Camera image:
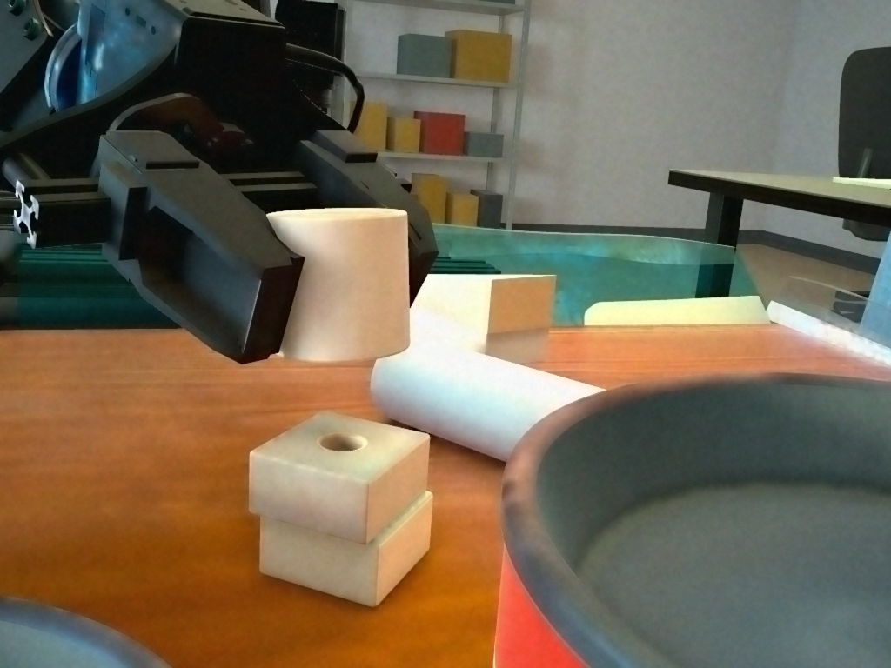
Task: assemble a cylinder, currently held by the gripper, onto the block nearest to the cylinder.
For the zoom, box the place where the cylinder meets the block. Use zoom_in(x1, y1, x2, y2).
zoom_in(110, 190, 520, 600)
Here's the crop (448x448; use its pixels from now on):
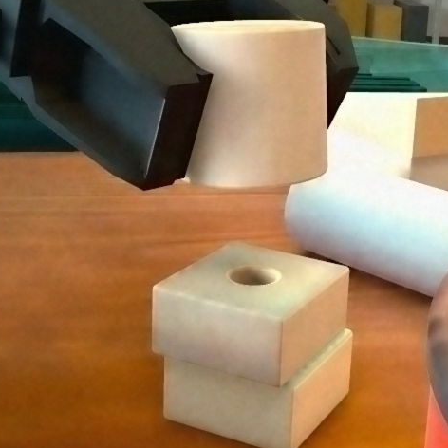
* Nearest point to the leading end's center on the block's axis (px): [259, 174]
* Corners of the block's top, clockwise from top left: [149, 286], [232, 239], [352, 266], [284, 319]
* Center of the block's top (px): [255, 275]
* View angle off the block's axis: 68 degrees
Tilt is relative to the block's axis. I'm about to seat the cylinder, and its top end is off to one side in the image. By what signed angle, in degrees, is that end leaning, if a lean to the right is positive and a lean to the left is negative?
-4°
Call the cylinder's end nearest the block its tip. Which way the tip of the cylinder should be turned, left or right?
It should be turned to the left.
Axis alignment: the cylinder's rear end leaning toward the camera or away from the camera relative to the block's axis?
Away
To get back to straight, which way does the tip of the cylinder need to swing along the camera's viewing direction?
Away from the camera
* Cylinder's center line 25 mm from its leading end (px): [248, 47]
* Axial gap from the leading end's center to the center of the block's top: 22 mm
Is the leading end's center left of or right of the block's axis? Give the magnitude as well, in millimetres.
Left, 1 mm
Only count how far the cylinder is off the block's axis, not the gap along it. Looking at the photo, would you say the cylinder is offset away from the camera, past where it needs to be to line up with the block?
Yes
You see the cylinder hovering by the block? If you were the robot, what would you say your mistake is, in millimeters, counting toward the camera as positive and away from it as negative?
-2 mm
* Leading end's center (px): [253, 172]
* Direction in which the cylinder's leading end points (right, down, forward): [0.01, 0.98, 0.21]
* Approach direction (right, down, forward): [-0.07, 0.96, 0.26]
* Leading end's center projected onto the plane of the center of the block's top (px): [249, 272]
